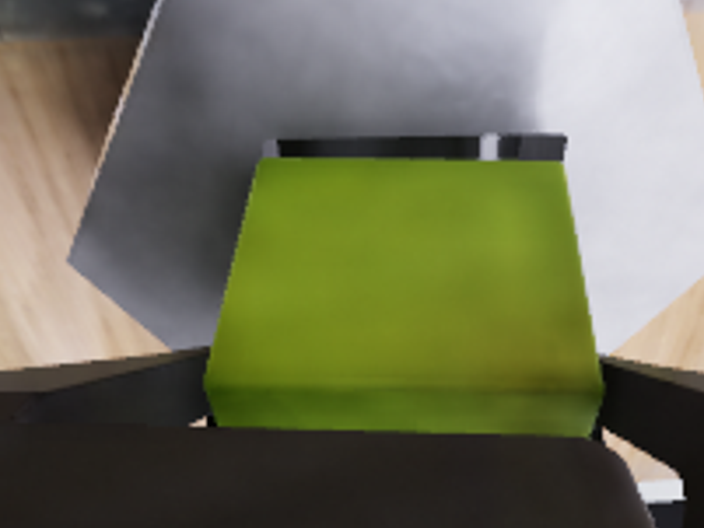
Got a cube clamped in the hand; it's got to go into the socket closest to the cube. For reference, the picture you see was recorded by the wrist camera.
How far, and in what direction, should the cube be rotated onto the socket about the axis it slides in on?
2 degrees clockwise
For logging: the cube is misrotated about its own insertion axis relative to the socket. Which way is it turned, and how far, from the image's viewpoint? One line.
counterclockwise 2 degrees
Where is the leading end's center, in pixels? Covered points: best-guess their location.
[408, 267]
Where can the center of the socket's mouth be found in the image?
[409, 254]
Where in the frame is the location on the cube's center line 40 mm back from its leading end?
[403, 422]
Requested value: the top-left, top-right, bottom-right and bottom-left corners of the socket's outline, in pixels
[260, 139], [569, 133], [522, 341], [286, 348]
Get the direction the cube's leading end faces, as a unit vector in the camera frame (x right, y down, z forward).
[0.05, -0.77, 0.63]
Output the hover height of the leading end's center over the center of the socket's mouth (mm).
3.7 mm
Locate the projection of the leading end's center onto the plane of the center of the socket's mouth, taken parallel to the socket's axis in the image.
[407, 255]
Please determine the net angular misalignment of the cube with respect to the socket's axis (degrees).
6 degrees
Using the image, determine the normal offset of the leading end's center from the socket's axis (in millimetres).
0.7 mm
